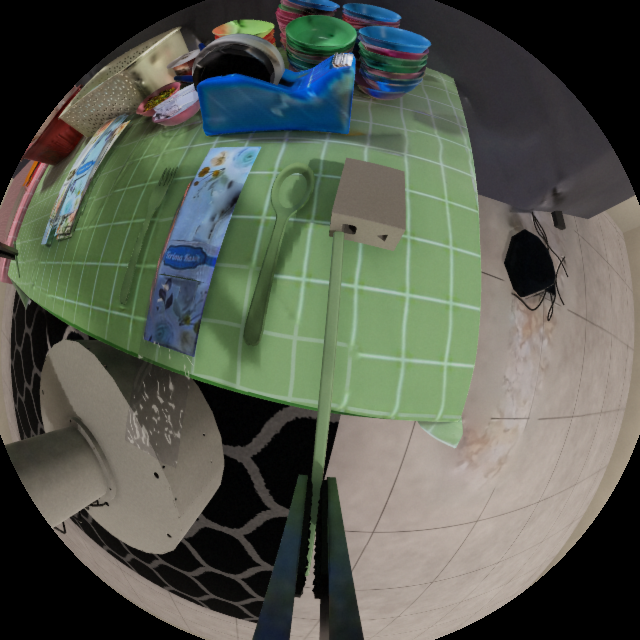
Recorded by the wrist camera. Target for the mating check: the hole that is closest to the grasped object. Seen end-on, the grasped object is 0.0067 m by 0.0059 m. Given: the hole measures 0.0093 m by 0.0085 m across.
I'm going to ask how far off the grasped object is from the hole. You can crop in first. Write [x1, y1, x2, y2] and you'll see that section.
[300, 200, 400, 300]
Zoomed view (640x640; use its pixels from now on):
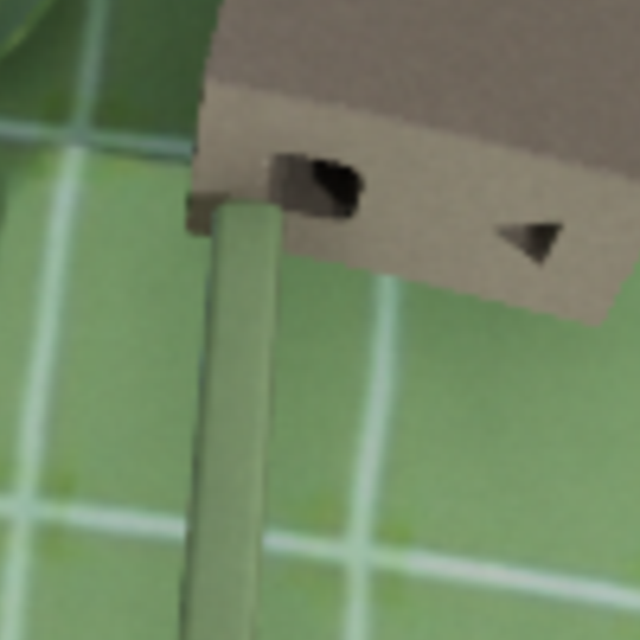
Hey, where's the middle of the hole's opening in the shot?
(311, 187)
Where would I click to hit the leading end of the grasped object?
(249, 216)
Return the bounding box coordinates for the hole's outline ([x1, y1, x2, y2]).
[260, 153, 363, 220]
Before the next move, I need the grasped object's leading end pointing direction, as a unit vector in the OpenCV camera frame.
[0.10, -0.93, 0.36]
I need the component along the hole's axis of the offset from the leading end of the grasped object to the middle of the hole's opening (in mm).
2 mm
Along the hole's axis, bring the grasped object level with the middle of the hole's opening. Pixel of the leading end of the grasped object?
(252, 203)
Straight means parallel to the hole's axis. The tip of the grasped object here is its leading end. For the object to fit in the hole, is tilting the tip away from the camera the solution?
No
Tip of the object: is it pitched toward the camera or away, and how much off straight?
Away, 4.3°
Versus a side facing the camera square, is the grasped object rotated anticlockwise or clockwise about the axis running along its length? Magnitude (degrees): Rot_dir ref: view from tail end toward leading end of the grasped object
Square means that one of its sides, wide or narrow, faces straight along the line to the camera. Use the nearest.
Unclear from this view: somewhere between 22.0° clockwise and 12.0° anticlockwise. I'd look again from closer, or from another side.
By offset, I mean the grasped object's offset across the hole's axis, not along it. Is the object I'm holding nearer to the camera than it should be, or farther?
It's farther than it should be.
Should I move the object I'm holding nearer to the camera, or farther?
I should move it nearer.
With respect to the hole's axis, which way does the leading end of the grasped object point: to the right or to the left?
Left
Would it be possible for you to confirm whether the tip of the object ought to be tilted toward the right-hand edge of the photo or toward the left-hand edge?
It ought to be tilted toward the right-hand edge.
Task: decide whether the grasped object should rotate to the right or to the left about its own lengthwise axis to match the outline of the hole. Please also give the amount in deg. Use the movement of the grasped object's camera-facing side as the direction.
Can't tell exactly from this view: probably between 22.0° left and 12.0° right. A closer look or another angle would help.
